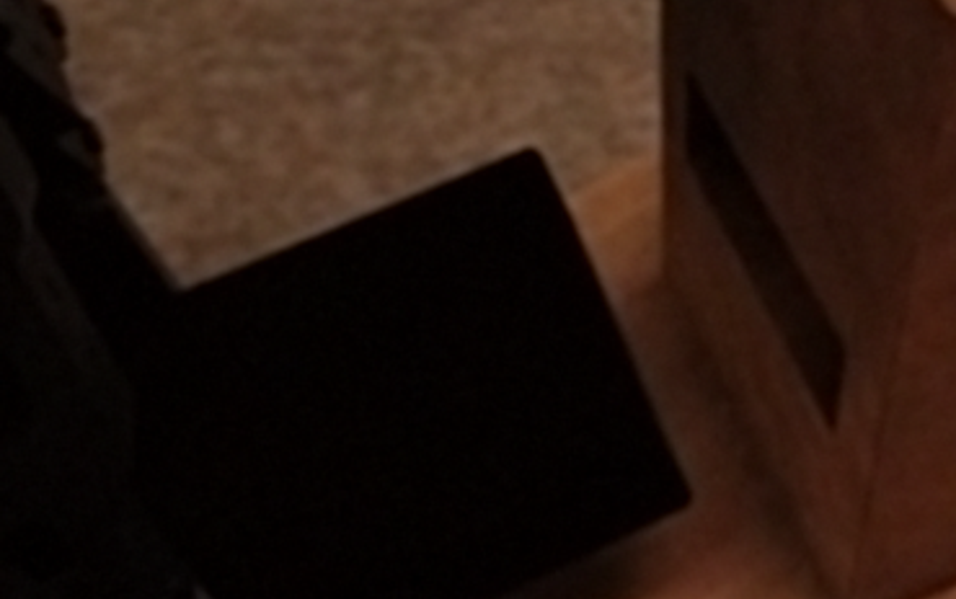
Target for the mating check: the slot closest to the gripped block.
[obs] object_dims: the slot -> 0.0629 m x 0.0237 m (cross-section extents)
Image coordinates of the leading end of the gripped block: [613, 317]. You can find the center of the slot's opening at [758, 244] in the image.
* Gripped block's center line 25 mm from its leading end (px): [459, 386]
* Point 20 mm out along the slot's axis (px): [638, 281]
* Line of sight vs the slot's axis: 74°
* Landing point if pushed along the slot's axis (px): [761, 271]
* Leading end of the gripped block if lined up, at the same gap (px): [608, 290]

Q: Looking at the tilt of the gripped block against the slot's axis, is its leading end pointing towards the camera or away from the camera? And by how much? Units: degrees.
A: 12° towards

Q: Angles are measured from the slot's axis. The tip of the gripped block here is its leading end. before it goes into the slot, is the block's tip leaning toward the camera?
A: yes

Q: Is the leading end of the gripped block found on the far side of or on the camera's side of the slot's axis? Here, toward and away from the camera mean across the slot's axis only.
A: Far side

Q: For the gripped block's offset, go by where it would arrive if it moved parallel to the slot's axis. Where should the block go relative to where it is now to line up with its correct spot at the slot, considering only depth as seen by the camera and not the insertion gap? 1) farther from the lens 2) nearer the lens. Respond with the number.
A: 2

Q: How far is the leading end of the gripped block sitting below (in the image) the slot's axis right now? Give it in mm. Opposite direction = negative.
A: 4.2

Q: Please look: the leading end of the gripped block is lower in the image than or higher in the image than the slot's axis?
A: Lower

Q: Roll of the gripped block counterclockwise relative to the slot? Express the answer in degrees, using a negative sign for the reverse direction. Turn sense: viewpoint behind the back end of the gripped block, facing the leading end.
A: 0
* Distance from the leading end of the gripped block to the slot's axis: 5.1 mm
